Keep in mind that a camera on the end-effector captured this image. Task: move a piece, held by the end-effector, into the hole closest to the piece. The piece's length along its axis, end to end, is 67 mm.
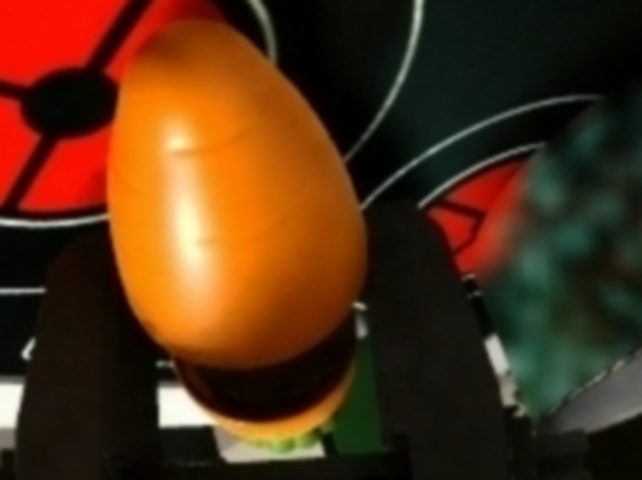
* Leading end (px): (265, 320)
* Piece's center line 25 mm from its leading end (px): (243, 247)
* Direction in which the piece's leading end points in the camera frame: [0.15, 0.51, 0.85]
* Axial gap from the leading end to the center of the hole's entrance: 9.9 mm
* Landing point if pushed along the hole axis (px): (272, 339)

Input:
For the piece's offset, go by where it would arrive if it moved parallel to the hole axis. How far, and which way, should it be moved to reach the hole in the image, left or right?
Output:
1.6 mm left

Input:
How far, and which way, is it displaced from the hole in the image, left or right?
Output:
1.6 mm right

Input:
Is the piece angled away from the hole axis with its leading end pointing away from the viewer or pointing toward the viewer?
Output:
Toward

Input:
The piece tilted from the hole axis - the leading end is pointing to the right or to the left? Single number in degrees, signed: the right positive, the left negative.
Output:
-2

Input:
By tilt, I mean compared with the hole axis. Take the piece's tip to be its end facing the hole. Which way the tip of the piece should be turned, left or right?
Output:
It should be turned to the right.

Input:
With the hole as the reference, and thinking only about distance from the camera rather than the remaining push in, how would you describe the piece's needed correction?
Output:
Further from the camera

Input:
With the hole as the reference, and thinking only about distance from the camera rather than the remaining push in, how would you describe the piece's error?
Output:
Closer to the camera than the target
